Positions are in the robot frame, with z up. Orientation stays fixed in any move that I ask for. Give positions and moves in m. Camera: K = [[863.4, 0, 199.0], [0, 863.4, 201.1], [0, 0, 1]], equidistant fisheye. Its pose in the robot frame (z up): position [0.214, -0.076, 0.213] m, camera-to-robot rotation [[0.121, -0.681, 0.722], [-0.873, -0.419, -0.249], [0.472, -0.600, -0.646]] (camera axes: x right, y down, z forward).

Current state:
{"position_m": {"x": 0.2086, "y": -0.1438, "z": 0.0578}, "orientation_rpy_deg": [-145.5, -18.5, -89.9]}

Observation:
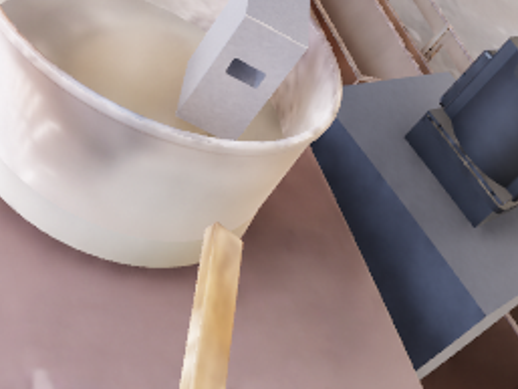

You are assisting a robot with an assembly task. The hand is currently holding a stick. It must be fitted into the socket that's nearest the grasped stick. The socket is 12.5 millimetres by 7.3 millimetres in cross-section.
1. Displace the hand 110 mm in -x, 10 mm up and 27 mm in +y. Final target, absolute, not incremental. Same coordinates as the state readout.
{"x": 0.0986, "y": -0.1168, "z": 0.0678}
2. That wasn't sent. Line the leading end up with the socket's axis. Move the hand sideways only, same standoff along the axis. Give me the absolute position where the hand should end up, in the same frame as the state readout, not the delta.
{"x": 0.2086, "y": -0.1435, "z": 0.0576}
